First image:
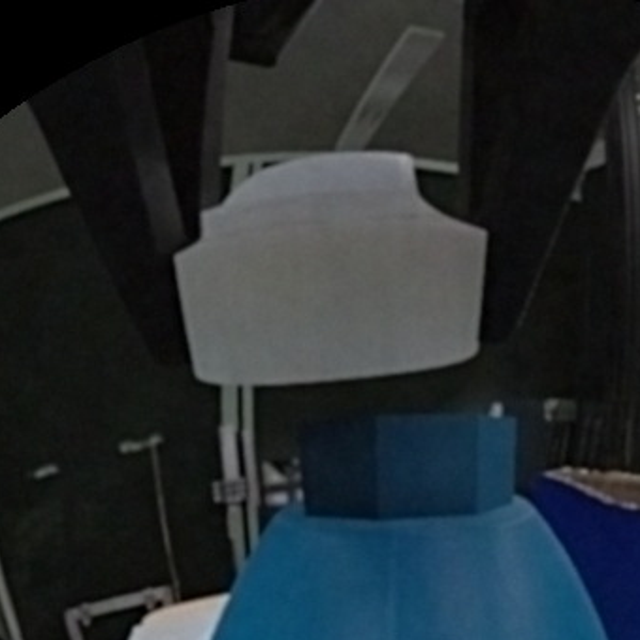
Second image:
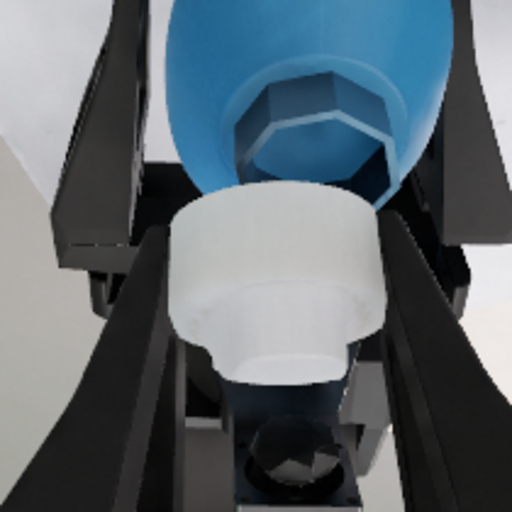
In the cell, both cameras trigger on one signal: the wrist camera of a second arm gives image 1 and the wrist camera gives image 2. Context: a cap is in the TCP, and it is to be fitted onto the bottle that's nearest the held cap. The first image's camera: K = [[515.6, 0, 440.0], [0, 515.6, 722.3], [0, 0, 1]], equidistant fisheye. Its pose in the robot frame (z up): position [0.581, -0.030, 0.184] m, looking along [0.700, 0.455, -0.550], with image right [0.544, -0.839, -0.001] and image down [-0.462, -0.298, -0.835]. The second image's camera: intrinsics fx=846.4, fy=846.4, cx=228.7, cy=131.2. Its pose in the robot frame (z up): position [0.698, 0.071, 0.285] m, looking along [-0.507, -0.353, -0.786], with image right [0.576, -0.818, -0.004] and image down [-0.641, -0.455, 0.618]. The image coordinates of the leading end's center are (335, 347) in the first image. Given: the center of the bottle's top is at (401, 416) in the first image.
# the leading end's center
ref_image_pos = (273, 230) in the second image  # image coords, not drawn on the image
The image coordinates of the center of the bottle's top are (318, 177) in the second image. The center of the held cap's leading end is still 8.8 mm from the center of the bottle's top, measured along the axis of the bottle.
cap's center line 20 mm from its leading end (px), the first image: (330, 182)
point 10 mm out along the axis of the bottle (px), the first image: (400, 337)
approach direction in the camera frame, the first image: [0.00, 0.84, 0.55]
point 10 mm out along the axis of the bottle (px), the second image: (323, 221)
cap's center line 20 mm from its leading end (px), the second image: (281, 361)
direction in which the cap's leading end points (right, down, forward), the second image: [-0.02, -0.85, 0.52]
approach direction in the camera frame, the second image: [0.00, -0.62, 0.79]
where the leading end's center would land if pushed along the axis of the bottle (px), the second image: (271, 191)
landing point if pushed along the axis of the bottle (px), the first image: (338, 419)

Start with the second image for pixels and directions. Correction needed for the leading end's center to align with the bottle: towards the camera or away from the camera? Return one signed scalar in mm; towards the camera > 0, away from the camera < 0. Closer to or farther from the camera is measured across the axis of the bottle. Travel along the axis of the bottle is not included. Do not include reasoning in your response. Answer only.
+2.2

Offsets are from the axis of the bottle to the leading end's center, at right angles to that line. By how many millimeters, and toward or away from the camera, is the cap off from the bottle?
2.2 mm away from the camera.

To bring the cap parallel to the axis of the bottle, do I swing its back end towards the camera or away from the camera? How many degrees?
towards, 20°

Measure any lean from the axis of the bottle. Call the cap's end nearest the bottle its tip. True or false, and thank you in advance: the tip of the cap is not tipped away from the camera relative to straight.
True

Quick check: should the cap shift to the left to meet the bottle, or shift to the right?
It should shift to the right.

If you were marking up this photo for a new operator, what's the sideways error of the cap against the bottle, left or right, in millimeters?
Left, 7.5 mm

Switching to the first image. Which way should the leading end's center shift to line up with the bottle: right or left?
right

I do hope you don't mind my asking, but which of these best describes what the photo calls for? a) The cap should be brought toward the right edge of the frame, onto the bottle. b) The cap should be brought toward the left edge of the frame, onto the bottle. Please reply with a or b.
a
